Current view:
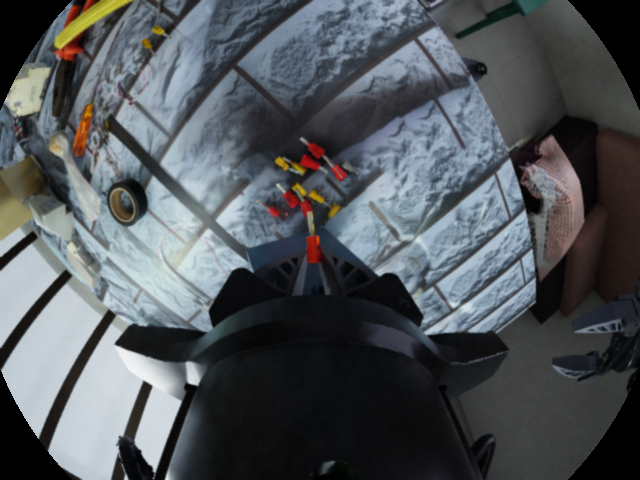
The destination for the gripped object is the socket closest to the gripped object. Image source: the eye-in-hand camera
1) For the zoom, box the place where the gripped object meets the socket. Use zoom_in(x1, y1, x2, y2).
zoom_in(280, 220, 400, 340)
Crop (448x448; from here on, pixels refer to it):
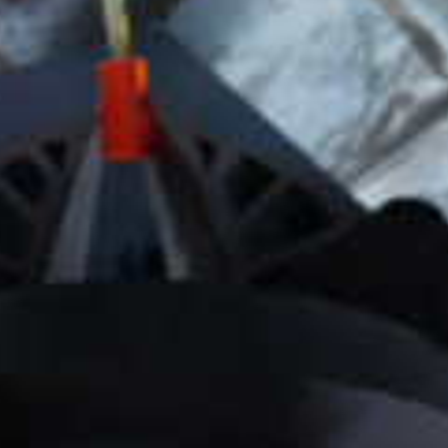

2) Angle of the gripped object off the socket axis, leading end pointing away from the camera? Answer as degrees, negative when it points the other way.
-24

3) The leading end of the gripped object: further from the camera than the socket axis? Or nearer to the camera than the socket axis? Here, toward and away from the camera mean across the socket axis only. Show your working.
Leading end at (130, 154), socket at (142, 263)
Gap along the axis ≈ 28.2 mm
Pushed straight in, it lands at (143, 272)
Its miss has a component of 9.6 px nearer to the camera
Scale that way ≈ 3.41 px/mm
Offset = 9.6 / 3.41 = 2.8 mm
=> nearer

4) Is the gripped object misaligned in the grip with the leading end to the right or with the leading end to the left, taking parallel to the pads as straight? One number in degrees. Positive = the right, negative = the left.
7
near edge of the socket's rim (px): (144, 283)
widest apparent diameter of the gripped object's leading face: 60 px
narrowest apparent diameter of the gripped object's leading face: 11 px
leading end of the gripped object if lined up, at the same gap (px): (129, 145)
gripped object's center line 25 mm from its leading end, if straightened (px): (117, 26)
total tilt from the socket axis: 24°
